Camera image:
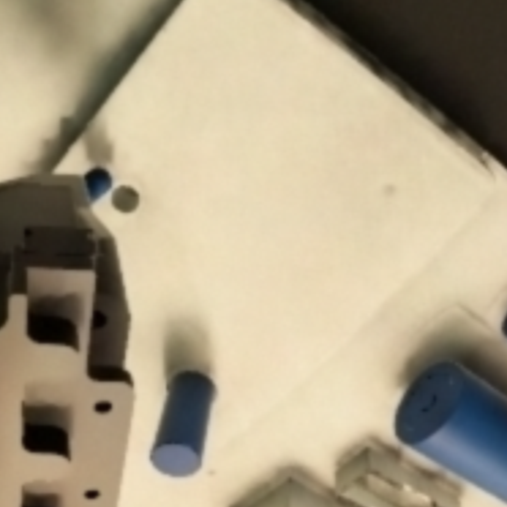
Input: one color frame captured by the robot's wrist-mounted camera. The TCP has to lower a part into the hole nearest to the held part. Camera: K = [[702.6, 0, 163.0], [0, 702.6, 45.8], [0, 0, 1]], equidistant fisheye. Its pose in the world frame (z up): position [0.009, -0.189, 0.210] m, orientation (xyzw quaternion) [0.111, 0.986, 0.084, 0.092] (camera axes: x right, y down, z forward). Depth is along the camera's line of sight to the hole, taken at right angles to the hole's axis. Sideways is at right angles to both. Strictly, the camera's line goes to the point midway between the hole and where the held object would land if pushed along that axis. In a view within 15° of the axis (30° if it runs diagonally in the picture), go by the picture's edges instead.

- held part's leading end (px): (100, 179)
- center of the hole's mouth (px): (125, 199)
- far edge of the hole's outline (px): (118, 210)
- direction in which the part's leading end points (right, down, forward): [0.32, -0.17, 0.93]
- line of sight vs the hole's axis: 26°
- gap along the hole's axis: 6.7 mm
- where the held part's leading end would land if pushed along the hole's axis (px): (105, 171)
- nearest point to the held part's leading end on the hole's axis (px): (120, 208)

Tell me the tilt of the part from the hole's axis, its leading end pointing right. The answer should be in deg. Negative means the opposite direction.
8

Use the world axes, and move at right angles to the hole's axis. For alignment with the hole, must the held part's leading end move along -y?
no

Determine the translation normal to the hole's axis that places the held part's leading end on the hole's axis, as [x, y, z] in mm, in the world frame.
[-3.6, 9.7, 0.0]

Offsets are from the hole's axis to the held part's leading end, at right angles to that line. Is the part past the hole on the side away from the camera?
No

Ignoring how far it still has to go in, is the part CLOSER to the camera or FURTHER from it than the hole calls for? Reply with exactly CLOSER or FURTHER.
CLOSER

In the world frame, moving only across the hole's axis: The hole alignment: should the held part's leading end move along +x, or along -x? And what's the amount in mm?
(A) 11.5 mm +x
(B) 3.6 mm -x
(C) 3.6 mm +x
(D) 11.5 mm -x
B

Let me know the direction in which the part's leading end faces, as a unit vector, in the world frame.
[-0.15, 0.05, -0.99]
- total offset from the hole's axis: 10.4 mm
